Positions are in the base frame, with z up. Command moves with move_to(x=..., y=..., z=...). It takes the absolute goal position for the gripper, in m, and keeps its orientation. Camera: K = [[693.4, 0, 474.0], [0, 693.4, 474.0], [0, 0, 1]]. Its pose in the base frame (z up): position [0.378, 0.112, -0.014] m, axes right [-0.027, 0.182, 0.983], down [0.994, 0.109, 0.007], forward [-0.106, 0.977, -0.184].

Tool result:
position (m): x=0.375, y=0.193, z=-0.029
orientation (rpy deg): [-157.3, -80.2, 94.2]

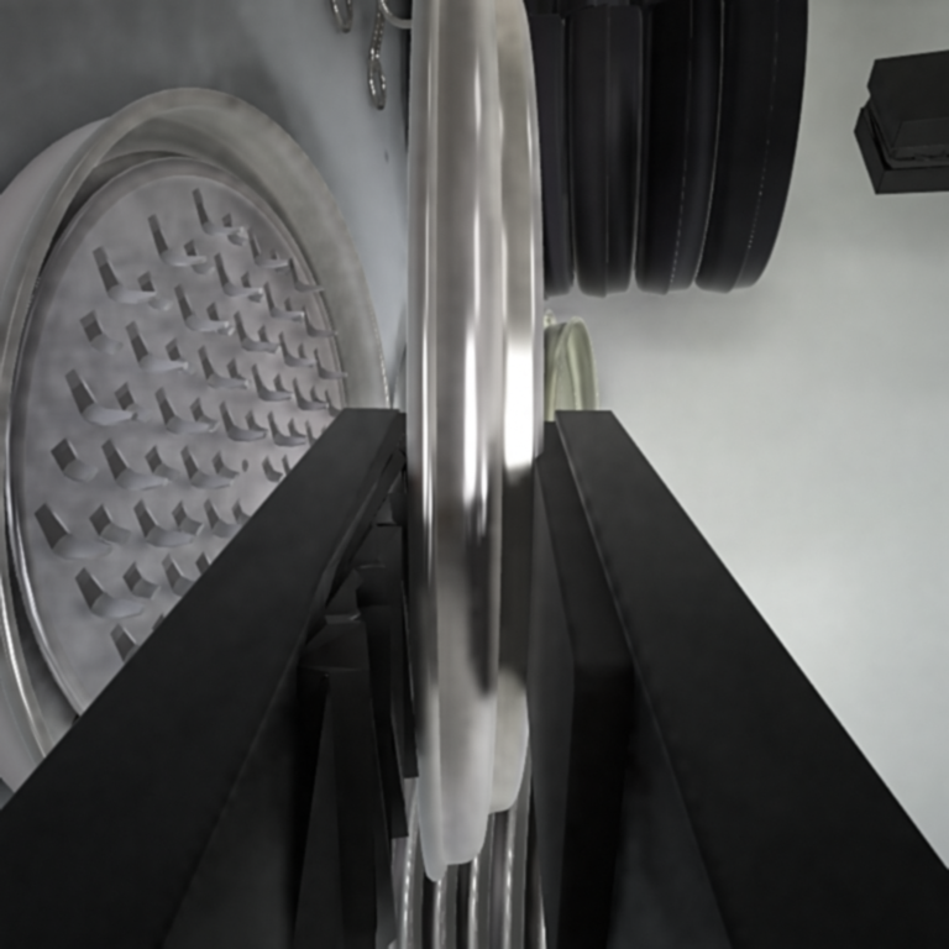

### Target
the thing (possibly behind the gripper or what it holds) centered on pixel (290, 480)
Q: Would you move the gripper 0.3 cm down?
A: move_to(x=0.375, y=0.193, z=-0.032)

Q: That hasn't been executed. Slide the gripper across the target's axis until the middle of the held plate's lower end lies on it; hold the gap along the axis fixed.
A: move_to(x=0.386, y=0.202, z=-0.029)
